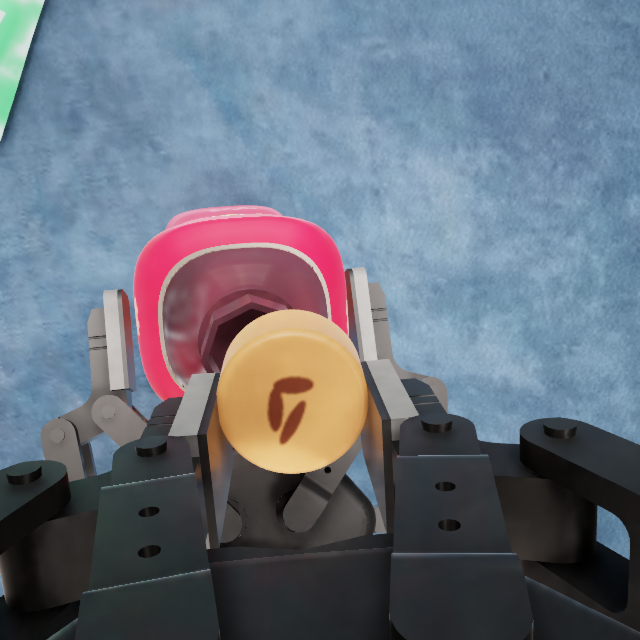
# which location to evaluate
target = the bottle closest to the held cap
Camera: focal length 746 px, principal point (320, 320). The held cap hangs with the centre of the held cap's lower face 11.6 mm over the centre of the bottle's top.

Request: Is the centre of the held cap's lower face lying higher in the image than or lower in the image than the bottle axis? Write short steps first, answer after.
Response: Leading end at (292, 377), bottle at (255, 355)
Gap along the axis ≈ 11.6 mm
Pushed straight on, it lands at (286, 365)
Its miss has a component of 10.5 px down in the image
Scale that way ≈ 4.22 px/mm
Offset = 10.5 / 4.22 = 2.5 mm
Answer: lower
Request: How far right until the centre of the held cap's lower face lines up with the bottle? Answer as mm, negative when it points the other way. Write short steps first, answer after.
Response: Leading end at (292, 377), bottle at (255, 355)
Gap along the axis ≈ 11.6 mm
Pushed straight on, it lands at (286, 365)
Its miss has a component of 30.7 px right
Scale that way ≈ 4.32 px/mm
Offset = 30.7 / 4.32 = 7.1 mm
Answer: -7.1
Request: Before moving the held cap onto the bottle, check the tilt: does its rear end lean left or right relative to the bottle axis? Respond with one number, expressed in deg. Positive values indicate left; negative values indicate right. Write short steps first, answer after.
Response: Leading end at (292, 377)
10 mm back along its center line: (292, 391)
If it were straight, that would be at (297, 389)
The difference has a component of 5.1 px left
At about 4.87 px/mm, that's 5.1 / 4.87 = 1.0 mm
Its rear end leans asin(1.0 / 10) = 6° that way, so its leading end points right
Answer: 6
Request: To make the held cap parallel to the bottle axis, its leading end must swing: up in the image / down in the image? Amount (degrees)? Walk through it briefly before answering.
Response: Leading end at (292, 377)
10 mm back along its center line: (292, 391)
If it were straight, that would be at (297, 389)
The difference has a component of 2.4 px down in the image
At about 4.75 px/mm, that's 2.4 / 4.75 = 0.5 mm
Its rear end leans asin(0.5 / 10) = 3° that way, so its leading end points up in the image
Answer: down, 3 deg
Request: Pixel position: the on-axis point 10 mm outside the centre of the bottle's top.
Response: (258, 365)
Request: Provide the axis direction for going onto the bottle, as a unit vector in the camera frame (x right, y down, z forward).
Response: [-0.15, -0.17, 0.97]
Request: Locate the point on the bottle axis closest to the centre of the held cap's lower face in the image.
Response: (259, 367)
